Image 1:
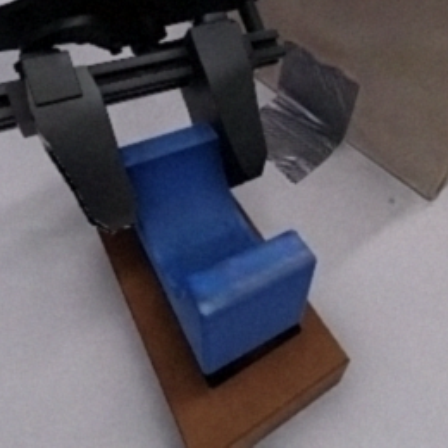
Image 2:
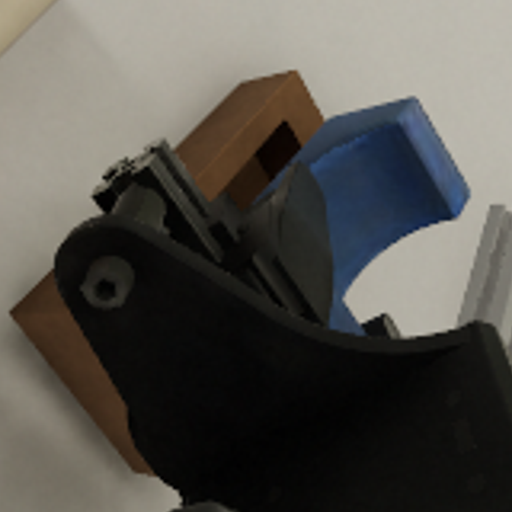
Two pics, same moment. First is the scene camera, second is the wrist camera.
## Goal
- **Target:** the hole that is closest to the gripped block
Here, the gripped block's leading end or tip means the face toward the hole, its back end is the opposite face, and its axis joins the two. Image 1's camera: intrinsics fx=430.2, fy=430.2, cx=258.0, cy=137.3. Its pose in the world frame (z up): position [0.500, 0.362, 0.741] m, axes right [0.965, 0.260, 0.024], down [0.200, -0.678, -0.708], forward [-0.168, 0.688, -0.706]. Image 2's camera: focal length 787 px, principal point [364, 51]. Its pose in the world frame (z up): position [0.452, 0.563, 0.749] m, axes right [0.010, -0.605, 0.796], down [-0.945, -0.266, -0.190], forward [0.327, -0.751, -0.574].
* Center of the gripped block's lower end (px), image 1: [206, 261]
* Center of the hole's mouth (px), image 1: [209, 273]
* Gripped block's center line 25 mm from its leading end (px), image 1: [204, 206]
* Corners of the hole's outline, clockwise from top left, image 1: [131, 224], [209, 189], [303, 330], [210, 391]
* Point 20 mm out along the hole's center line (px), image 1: [206, 240]
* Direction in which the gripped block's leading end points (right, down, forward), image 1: [-0.06, 0.77, 0.63]
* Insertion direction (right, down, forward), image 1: [-0.02, 0.71, 0.71]
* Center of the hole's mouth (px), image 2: [251, 243]
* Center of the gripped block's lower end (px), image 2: [294, 239]
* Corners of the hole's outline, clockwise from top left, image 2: [285, 117], [337, 209], [210, 395], [135, 289]
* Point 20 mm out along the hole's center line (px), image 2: [314, 238]
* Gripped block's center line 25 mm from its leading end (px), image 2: [373, 231]
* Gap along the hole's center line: 11.7 mm
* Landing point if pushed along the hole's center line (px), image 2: [258, 242]
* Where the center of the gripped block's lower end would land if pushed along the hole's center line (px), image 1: [208, 280]

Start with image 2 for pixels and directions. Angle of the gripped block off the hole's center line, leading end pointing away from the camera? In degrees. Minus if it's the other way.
6

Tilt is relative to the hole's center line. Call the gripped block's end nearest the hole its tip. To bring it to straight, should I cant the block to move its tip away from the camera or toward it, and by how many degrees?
Tip toward the camera, 6°

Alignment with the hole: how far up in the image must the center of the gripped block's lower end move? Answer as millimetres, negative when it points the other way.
-0.1

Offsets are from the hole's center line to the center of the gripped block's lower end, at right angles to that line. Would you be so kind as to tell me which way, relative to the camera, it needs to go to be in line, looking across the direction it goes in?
Toward the camera

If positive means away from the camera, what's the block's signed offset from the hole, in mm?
+2.4 mm
